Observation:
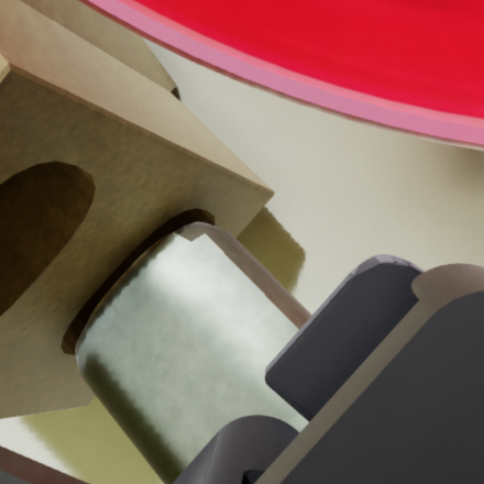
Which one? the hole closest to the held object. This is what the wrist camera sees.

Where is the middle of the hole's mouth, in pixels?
[140, 283]
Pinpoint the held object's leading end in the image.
[138, 282]
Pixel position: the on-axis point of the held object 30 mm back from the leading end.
[224, 379]
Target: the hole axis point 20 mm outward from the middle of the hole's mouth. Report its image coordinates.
[194, 346]
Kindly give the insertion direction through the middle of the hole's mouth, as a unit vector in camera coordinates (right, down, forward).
[-0.64, -0.64, 0.43]
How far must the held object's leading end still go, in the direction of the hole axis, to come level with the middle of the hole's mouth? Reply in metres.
0.0011 m
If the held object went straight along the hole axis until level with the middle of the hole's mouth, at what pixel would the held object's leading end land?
[135, 279]
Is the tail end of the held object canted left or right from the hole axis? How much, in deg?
right, 1 degree
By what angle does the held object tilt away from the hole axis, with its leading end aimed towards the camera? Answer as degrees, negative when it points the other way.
0
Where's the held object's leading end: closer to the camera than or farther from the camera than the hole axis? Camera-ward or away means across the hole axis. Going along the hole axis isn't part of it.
closer
